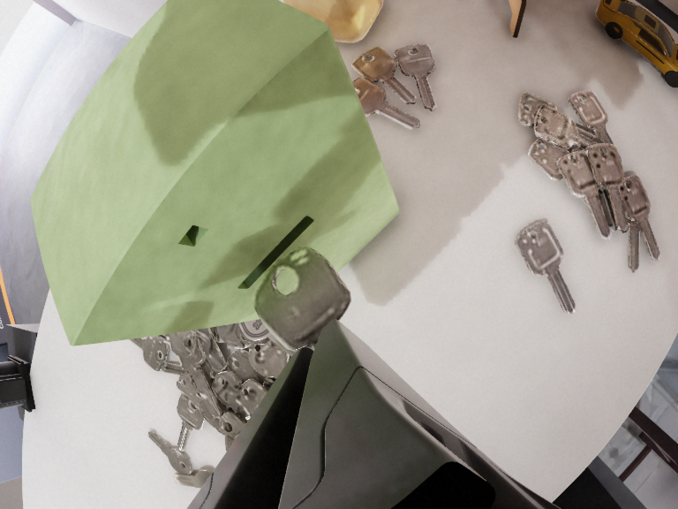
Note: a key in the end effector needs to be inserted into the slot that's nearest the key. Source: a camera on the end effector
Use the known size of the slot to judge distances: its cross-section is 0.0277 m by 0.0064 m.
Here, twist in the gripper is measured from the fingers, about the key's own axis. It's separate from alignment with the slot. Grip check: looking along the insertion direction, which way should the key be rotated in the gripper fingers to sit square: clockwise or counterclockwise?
Counterclockwise
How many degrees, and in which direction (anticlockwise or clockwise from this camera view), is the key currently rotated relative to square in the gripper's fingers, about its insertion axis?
2.4°, clockwise
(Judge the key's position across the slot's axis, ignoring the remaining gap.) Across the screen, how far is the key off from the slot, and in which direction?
2.3 mm to the left
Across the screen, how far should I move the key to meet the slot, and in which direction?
2.3 mm to the right
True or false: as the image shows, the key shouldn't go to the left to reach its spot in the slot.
True
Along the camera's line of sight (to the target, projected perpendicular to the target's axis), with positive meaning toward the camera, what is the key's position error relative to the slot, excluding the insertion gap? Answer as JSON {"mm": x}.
{"mm": 3.8}
